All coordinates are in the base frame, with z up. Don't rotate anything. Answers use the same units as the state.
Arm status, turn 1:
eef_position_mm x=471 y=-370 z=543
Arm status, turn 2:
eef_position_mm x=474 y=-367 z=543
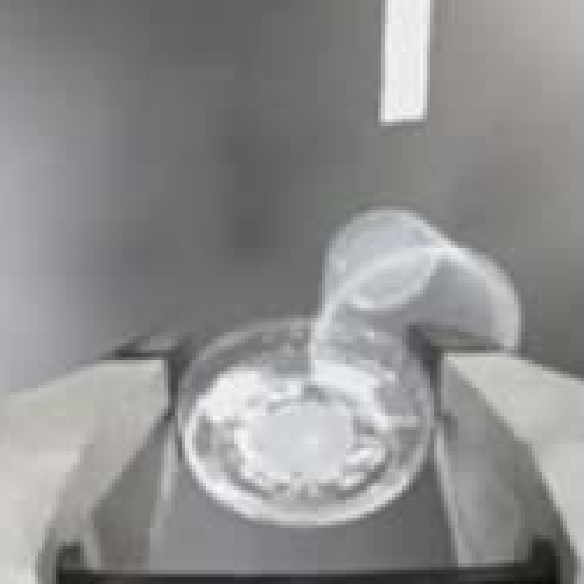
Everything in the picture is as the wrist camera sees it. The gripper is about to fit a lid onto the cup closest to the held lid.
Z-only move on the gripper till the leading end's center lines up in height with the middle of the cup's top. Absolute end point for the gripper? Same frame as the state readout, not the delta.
x=474 y=-367 z=528

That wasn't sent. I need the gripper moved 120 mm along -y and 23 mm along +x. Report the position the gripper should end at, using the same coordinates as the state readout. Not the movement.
x=497 y=-487 z=543
